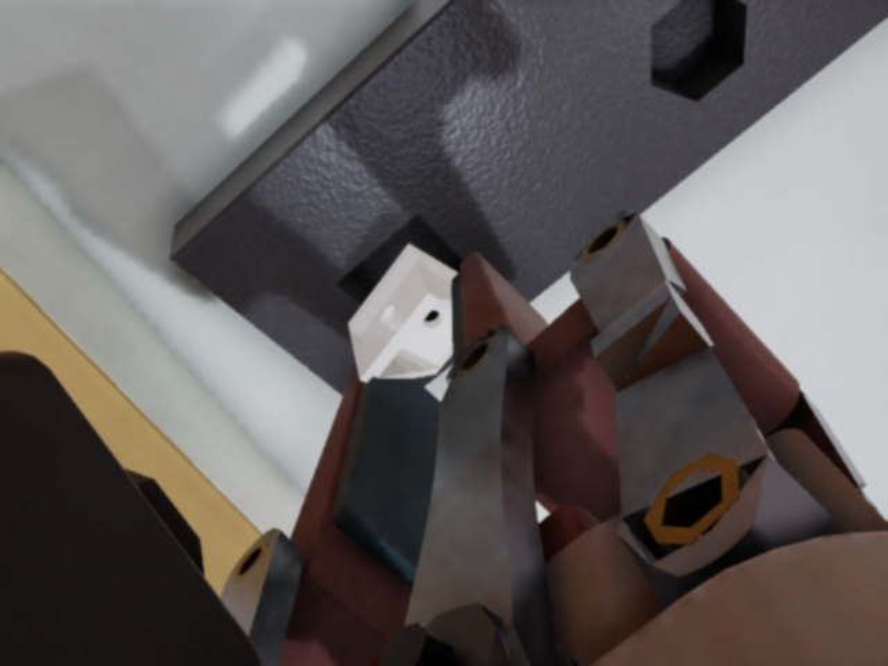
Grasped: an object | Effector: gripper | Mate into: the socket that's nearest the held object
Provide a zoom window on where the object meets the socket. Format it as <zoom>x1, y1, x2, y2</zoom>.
<zoom>260, 140, 540, 420</zoom>
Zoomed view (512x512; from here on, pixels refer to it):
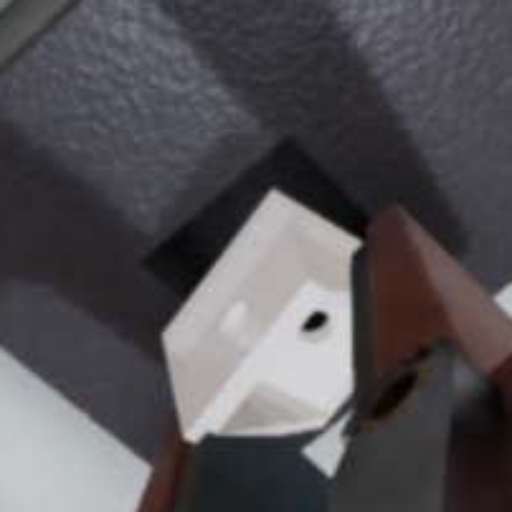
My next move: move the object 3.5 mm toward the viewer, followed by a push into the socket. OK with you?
No. Turn the object 13.4° clockwise, as seen from its back end. Then make that move, and guide it straight in.
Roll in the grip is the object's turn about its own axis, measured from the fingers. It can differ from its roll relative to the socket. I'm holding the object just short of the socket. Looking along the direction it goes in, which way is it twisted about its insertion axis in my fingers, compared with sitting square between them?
Counterclockwise
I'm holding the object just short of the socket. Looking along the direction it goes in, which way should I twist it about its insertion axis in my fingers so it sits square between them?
Clockwise
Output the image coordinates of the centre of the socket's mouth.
(280,263)
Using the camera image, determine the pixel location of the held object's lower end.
(296,307)
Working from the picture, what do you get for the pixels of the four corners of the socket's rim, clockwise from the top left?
(139,261), (288,134), (413,264), (272,380)
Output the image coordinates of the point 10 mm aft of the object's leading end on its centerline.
(313,355)
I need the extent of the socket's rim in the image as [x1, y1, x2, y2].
[139, 134, 413, 380]
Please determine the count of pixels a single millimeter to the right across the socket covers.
8.9
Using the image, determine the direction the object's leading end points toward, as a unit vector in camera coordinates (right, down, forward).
[-0.21, -0.53, 0.82]
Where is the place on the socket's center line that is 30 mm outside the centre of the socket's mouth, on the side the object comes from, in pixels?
(334,414)
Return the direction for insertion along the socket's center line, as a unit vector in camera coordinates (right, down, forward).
[-0.21, -0.53, 0.82]
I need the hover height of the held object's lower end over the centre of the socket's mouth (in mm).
4.5 mm
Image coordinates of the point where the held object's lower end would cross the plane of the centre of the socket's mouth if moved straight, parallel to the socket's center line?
(289,287)
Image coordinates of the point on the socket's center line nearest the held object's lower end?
(287,282)
